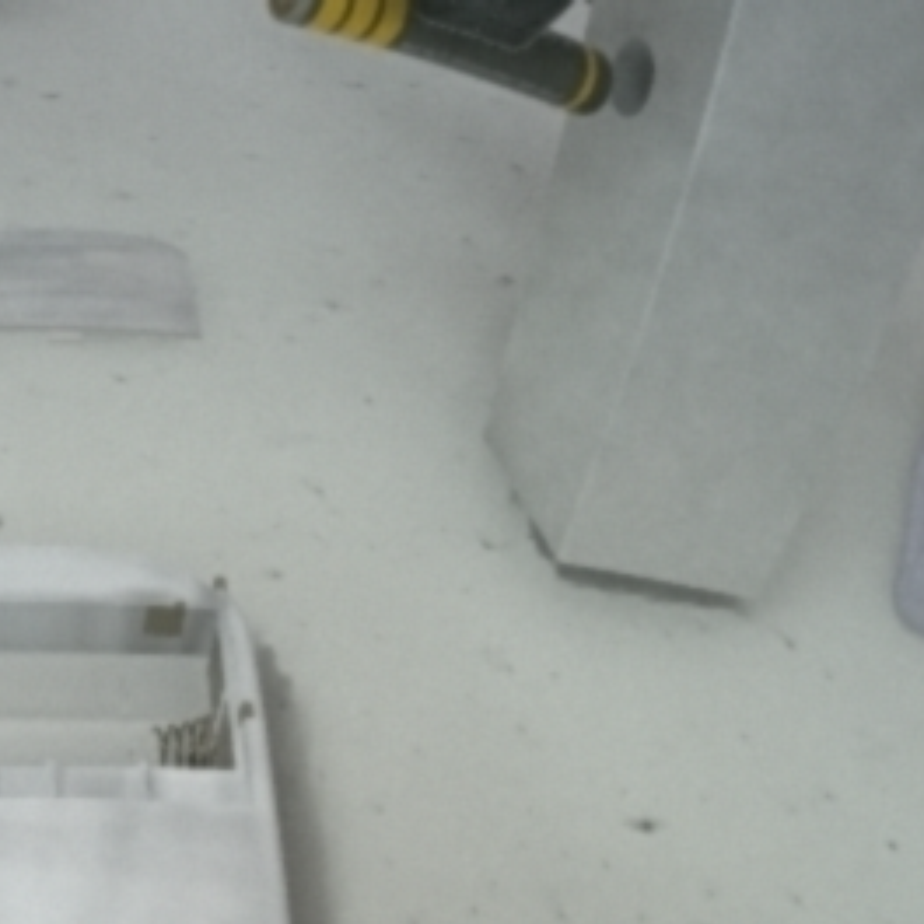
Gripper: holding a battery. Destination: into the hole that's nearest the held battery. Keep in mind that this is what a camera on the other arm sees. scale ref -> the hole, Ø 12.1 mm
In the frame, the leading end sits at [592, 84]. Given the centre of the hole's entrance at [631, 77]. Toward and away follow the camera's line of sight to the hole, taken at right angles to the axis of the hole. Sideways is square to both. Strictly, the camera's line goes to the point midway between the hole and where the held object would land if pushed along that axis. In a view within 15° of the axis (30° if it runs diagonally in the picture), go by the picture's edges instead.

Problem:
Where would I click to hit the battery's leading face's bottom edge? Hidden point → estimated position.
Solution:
[582, 118]
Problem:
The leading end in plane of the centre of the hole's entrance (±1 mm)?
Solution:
No
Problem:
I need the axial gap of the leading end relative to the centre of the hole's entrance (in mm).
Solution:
9 mm
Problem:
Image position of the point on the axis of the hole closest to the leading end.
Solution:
[573, 60]
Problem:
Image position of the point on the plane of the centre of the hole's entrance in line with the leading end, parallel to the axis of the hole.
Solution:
[652, 102]
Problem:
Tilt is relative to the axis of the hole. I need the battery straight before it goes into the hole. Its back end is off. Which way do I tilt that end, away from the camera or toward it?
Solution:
Away from the camera.
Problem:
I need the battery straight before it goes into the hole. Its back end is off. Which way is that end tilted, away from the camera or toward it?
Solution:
Toward the camera.
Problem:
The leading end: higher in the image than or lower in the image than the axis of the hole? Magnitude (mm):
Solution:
Lower, 3 mm
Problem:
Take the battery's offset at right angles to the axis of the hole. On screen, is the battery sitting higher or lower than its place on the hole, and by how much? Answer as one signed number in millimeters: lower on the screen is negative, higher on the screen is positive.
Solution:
-3 mm
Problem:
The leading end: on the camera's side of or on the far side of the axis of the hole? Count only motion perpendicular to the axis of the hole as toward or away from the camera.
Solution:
Camera's side
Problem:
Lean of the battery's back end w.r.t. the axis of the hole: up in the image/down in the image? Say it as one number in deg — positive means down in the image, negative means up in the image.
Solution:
-6
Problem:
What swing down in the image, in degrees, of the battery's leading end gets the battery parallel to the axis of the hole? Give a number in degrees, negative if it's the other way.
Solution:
-6
